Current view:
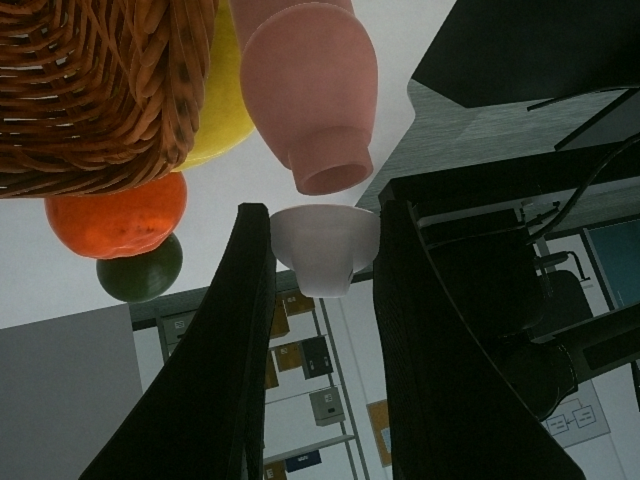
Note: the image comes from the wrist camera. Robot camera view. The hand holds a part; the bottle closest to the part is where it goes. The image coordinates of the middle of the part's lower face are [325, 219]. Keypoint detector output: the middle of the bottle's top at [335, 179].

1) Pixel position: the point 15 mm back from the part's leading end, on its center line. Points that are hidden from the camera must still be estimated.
[324, 278]

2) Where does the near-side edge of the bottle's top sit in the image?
[332, 164]

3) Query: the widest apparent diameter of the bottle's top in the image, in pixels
80 px

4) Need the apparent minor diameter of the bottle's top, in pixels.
28 px

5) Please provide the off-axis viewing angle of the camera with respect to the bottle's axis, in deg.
69.8 degrees

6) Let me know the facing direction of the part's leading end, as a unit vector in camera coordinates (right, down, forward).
[0.03, -0.97, 0.22]

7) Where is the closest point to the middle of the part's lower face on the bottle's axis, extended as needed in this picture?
[342, 204]

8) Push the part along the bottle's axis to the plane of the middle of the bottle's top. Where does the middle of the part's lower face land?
[319, 195]

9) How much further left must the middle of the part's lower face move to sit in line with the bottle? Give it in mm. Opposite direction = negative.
-4.8

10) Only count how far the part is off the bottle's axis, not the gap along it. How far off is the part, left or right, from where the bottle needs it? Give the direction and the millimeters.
4.8 mm left

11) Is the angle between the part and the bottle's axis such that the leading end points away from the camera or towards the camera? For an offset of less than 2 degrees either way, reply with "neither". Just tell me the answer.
neither

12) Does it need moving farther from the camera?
No.

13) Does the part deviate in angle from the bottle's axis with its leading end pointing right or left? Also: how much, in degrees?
Right, 15.9 degrees
